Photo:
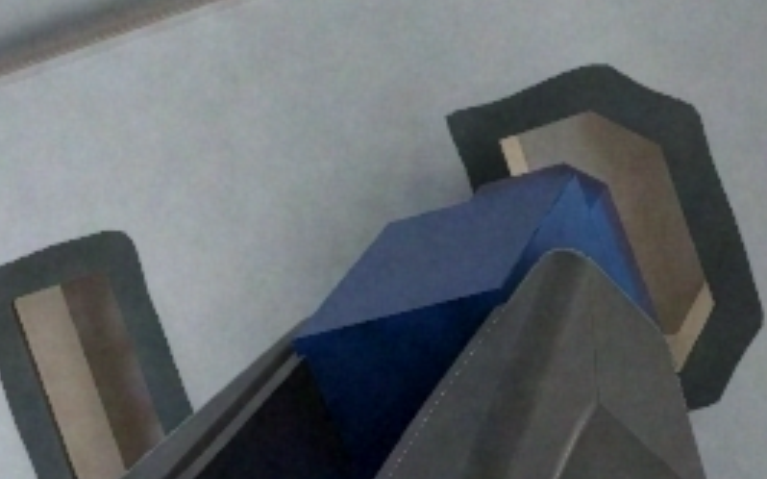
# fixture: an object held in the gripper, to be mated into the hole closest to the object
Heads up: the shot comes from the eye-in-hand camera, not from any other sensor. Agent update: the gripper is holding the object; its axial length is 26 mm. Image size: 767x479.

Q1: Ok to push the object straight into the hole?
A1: No. Swing the object's tail end 11° right and 12° toward the top of the picture, pivoting on its leading end. Shift the object 1.9 mm right and 1.0 mm toward the top of the picture. Then guide it straight in.
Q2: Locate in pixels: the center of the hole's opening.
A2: (615, 251)
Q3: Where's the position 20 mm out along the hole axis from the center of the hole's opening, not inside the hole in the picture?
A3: (608, 321)
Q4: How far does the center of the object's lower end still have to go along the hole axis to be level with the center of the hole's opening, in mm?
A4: Can't tell exactly from nearly end-on: about 1 to 15 mm. A look from the side would settle it.
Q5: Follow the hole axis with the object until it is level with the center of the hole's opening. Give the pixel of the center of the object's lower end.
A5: (587, 265)
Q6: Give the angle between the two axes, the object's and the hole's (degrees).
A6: 16
